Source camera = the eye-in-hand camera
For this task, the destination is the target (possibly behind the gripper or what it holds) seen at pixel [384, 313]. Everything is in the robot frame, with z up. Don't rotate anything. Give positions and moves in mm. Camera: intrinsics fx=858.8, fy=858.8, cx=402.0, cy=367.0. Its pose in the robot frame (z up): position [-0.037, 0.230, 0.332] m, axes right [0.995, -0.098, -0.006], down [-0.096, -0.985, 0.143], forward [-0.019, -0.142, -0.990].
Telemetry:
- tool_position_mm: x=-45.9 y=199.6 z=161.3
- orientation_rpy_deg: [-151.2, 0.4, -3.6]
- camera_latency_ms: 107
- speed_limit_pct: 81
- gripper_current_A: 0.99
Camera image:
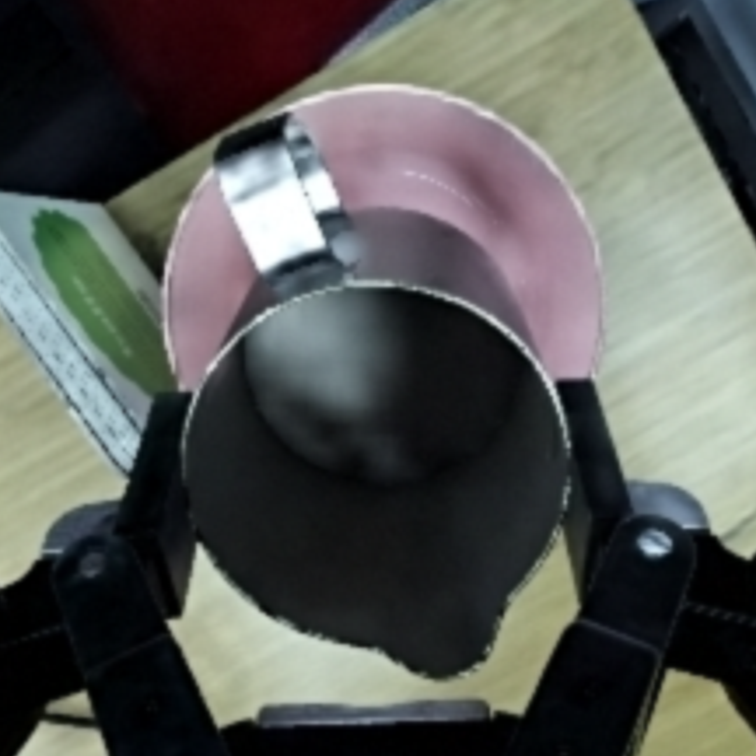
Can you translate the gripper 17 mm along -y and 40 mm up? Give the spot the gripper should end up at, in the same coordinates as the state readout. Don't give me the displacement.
x=-45.9 y=182.6 z=201.3
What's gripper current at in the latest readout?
0.99 A
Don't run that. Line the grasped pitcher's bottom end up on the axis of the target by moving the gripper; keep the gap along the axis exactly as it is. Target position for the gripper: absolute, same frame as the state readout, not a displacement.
x=-44.8 y=209.0 z=161.3
